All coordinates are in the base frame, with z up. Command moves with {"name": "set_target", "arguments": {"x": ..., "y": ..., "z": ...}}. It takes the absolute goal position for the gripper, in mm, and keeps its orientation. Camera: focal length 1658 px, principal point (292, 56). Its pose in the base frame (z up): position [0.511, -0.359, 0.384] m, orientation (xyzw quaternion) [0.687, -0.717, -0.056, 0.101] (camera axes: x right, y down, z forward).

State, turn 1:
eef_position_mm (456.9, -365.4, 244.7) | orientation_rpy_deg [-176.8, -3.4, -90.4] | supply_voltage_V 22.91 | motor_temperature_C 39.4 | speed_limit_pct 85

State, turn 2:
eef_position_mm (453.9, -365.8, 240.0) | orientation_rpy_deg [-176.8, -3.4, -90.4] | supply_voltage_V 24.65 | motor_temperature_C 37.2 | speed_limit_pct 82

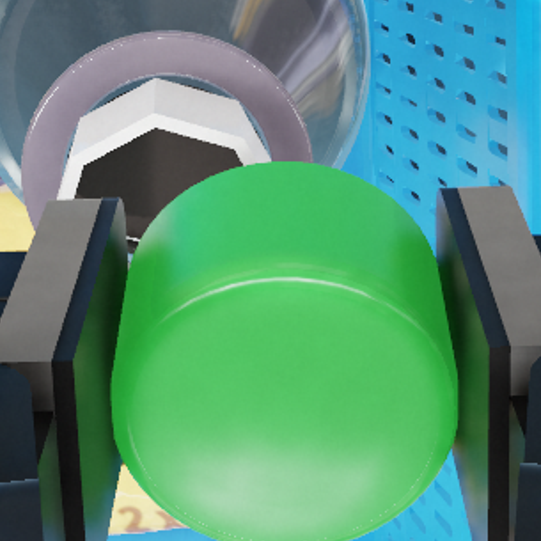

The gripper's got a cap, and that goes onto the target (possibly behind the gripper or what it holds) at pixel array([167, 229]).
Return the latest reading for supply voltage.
24.65 V
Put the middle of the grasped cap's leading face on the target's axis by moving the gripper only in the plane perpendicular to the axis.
{"name": "set_target", "arguments": {"x": 456.5, "y": -354.6, "z": 240.0}}
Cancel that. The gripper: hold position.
{"name": "set_target", "arguments": {"x": 453.9, "y": -365.8, "z": 240.0}}
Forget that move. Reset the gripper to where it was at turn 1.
{"name": "set_target", "arguments": {"x": 456.9, "y": -365.4, "z": 244.7}}
